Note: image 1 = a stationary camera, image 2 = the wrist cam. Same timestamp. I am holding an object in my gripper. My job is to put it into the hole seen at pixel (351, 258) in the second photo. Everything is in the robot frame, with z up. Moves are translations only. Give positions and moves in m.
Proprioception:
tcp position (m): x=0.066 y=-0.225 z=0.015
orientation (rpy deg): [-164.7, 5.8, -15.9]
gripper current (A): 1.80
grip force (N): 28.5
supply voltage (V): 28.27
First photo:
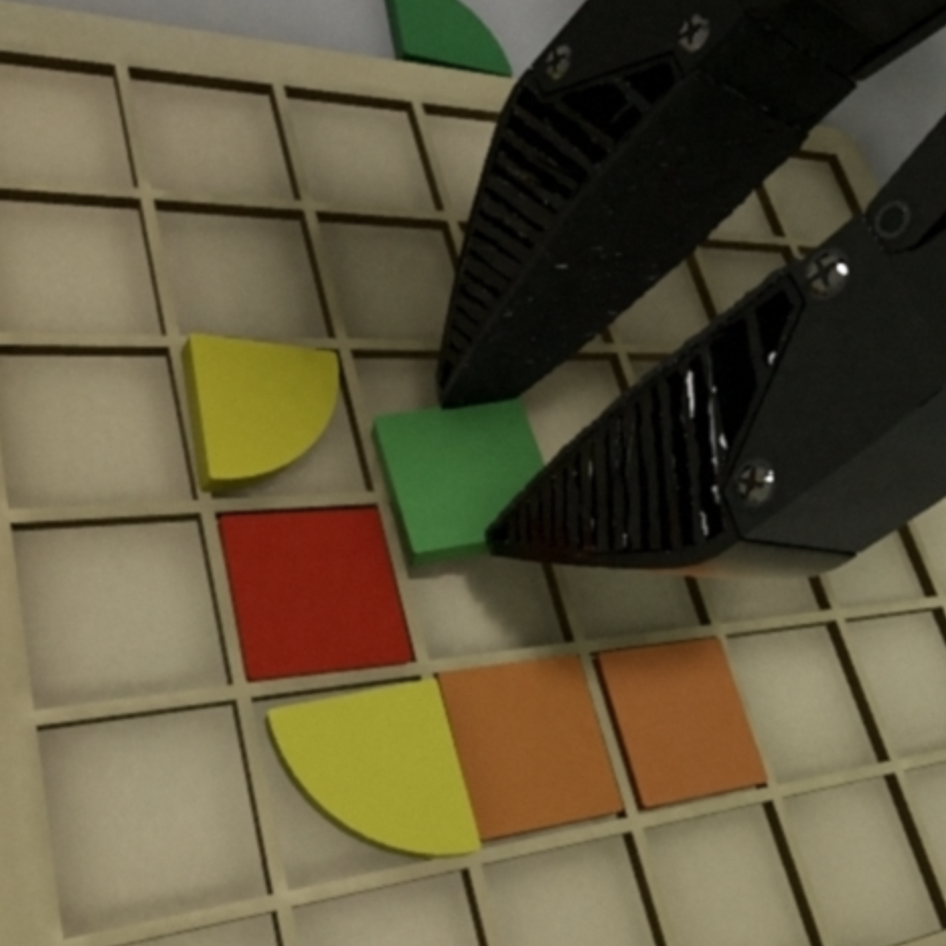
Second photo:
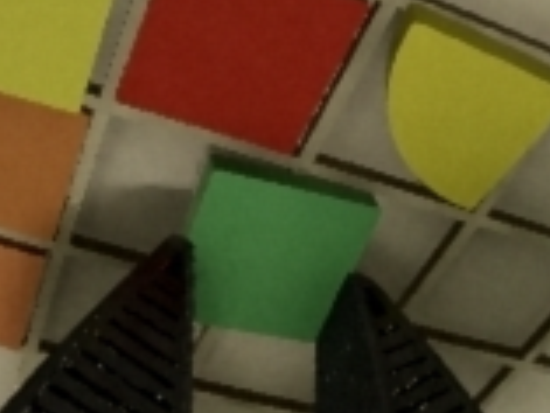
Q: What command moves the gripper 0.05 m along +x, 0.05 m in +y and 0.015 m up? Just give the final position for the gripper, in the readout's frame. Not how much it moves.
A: x=0.116 y=-0.175 z=0.030
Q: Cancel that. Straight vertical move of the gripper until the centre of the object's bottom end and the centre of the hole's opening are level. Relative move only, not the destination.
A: x=0.000 y=0.000 z=-0.005
